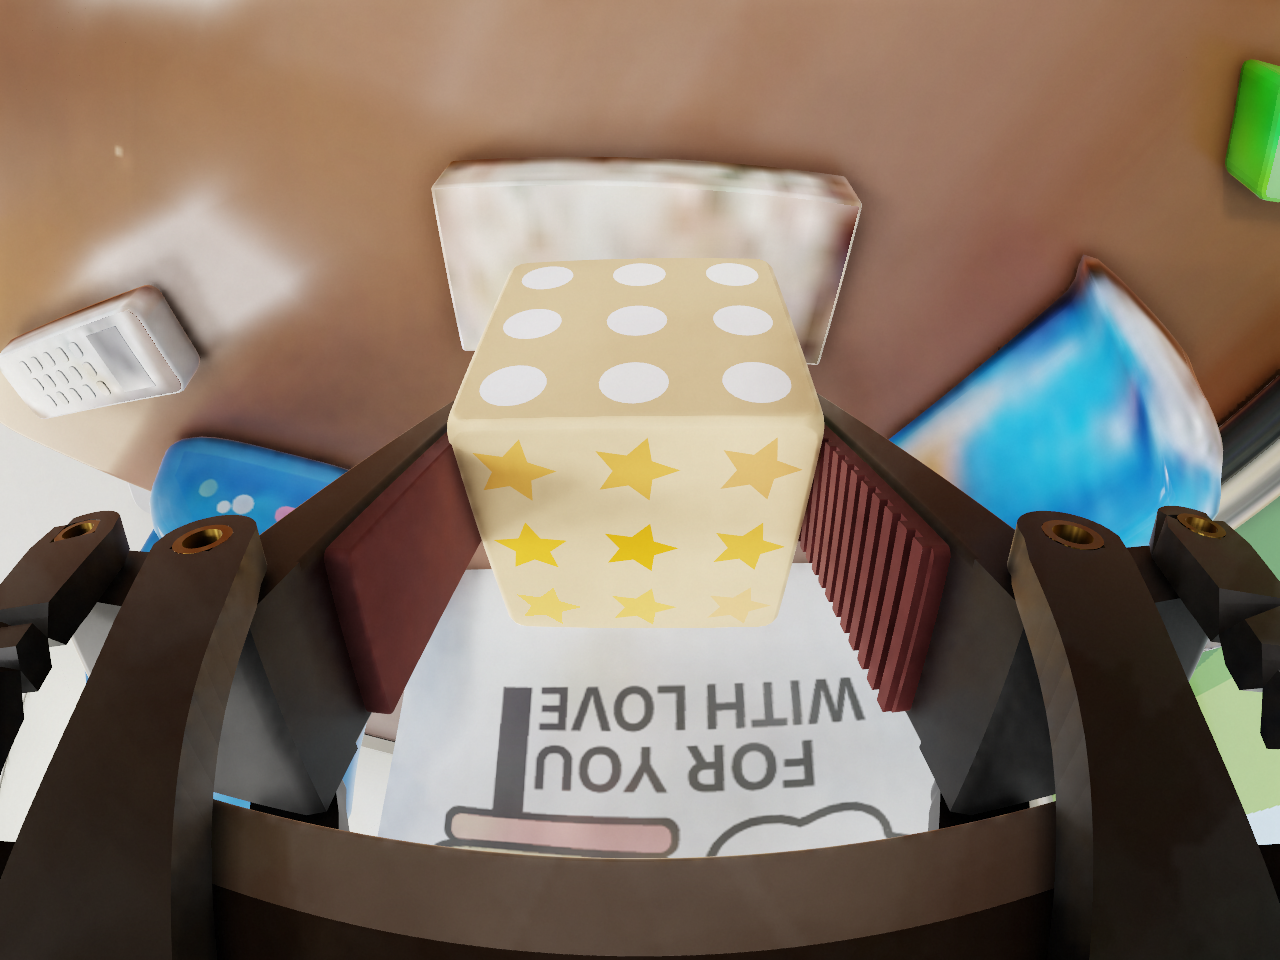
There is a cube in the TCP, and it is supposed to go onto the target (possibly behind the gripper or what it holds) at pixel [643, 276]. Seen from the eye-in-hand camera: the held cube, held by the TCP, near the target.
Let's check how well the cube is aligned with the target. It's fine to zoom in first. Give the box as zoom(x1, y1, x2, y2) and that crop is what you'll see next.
zoom(320, 10, 1100, 790)
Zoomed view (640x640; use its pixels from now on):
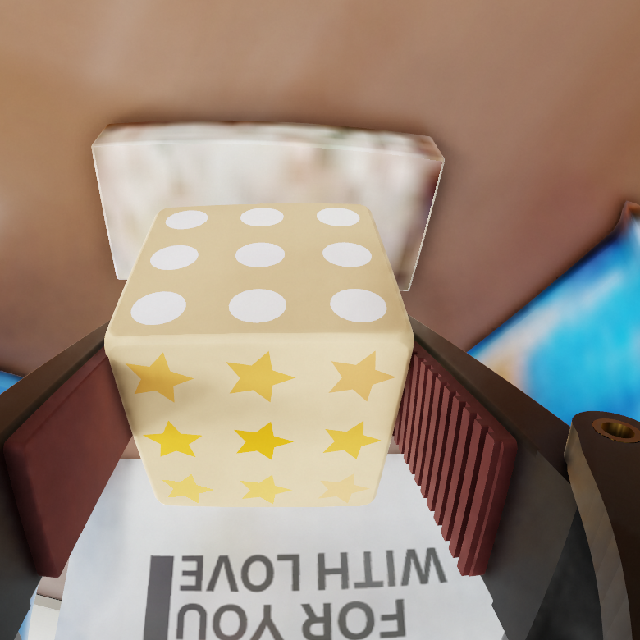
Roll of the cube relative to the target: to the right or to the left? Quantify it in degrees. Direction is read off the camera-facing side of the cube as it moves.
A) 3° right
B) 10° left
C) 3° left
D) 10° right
C
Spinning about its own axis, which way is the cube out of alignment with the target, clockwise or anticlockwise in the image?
It's out anticlockwise.
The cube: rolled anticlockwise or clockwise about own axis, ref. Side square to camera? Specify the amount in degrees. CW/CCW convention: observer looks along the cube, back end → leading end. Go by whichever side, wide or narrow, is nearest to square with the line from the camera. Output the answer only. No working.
anticlockwise, 3°
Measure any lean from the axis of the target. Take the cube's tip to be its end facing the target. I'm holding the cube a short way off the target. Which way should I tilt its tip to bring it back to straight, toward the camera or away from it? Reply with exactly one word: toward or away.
toward
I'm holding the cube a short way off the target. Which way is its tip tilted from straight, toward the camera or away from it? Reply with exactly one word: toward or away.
away
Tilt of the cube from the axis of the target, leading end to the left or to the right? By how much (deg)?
0°
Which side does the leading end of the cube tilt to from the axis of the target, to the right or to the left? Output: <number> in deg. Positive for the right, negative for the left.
0
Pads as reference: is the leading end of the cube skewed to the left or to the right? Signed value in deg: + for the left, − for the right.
-1
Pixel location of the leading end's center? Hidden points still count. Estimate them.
[265, 289]
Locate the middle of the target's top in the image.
[265, 219]
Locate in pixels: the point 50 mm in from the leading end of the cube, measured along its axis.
[261, 419]
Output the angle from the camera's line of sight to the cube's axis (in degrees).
34°
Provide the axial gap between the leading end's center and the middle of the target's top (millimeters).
38.1 mm
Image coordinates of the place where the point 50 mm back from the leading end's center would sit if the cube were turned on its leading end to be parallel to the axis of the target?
[259, 433]
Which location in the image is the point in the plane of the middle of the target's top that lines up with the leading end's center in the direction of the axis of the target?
[268, 220]
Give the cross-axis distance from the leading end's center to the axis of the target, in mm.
1.3 mm
